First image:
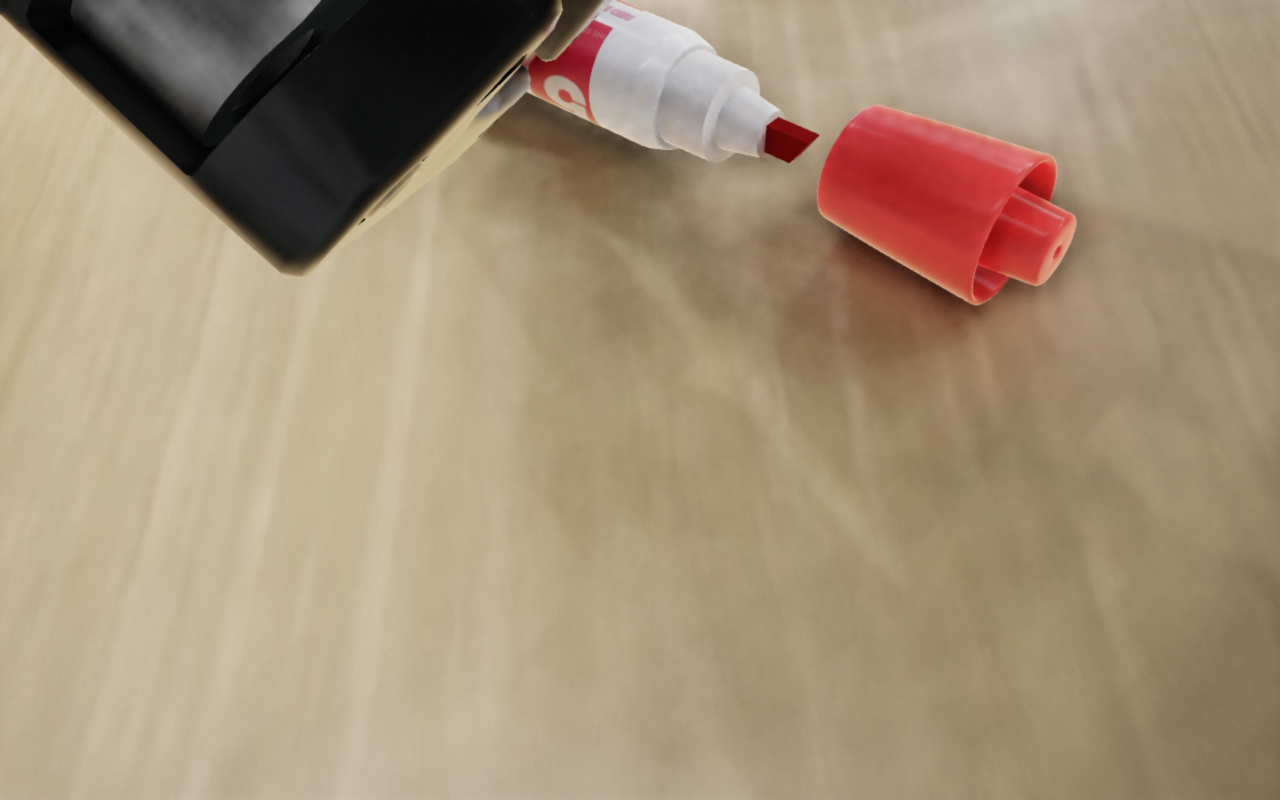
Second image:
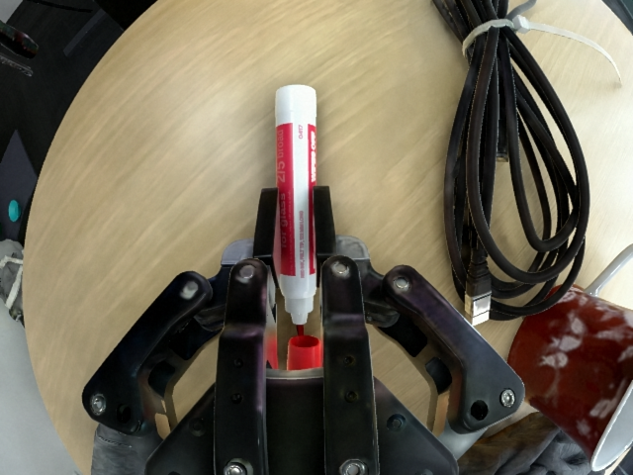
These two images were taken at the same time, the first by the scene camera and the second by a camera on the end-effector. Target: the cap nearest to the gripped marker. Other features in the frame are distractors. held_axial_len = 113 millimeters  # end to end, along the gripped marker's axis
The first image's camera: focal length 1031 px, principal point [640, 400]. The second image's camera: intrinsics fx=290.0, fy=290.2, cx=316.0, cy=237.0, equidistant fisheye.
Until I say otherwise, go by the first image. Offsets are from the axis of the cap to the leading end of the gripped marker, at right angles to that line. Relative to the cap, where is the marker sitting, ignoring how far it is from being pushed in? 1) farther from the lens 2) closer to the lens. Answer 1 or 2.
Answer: 2

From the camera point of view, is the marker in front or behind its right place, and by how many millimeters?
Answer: In front, 2.8 mm

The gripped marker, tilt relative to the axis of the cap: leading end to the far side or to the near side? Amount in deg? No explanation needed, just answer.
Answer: Far side, 1°

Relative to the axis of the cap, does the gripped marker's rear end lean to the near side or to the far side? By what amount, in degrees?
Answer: Near side, 1°
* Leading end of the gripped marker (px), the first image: [813, 147]
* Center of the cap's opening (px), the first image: [853, 162]
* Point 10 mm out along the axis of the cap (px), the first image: [789, 134]
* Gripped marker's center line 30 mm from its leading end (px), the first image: [634, 69]
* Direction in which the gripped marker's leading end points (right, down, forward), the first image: [0.76, 0.47, -0.44]
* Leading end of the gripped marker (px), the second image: [300, 334]
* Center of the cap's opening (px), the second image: [304, 341]
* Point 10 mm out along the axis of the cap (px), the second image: [304, 322]
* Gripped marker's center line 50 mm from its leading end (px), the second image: [297, 229]
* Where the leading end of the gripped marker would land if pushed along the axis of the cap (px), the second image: [300, 343]
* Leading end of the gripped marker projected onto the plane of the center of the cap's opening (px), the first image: [843, 160]
